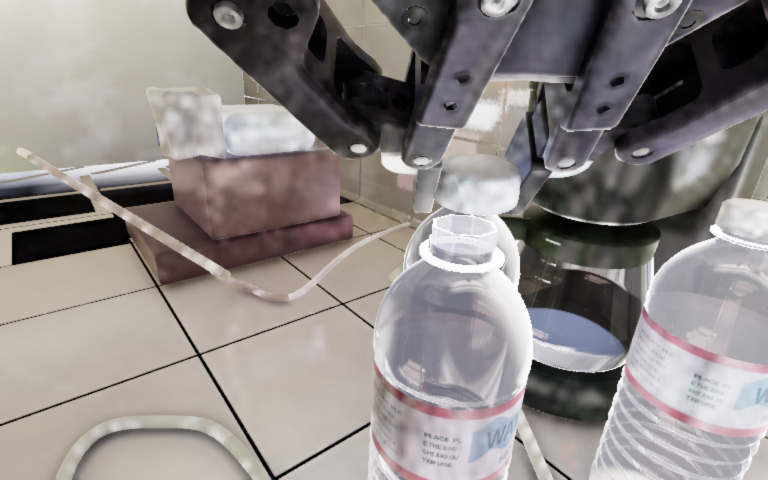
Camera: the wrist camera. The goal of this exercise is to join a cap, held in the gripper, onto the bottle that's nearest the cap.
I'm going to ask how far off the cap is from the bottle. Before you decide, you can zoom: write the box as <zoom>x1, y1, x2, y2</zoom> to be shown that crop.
<zoom>370, 130, 520, 280</zoom>
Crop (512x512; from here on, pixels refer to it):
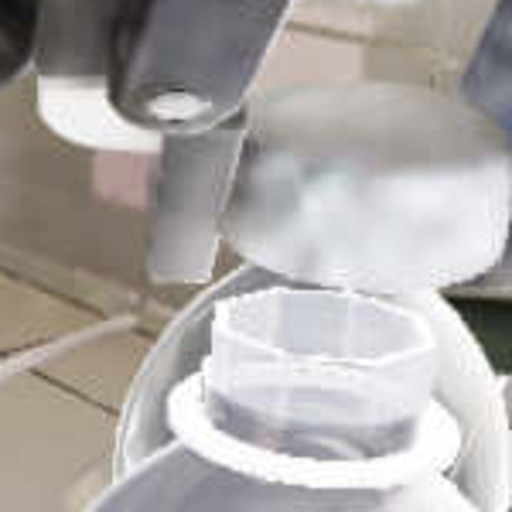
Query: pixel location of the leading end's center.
(355, 227)
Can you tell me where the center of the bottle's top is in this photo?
(322, 322)
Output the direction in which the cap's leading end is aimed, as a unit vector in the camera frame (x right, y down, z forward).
[-0.02, 0.86, 0.51]
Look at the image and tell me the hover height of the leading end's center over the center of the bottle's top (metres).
0.011
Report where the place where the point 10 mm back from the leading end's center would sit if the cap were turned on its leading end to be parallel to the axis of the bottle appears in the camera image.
(367, 132)
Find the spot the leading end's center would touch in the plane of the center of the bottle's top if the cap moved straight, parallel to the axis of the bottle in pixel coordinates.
(342, 324)
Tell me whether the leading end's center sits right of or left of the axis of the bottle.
right
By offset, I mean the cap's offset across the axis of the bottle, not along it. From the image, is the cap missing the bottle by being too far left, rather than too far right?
No
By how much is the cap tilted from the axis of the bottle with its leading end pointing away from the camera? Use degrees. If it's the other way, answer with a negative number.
+9
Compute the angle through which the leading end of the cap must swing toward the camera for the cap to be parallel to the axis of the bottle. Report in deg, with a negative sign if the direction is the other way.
+9
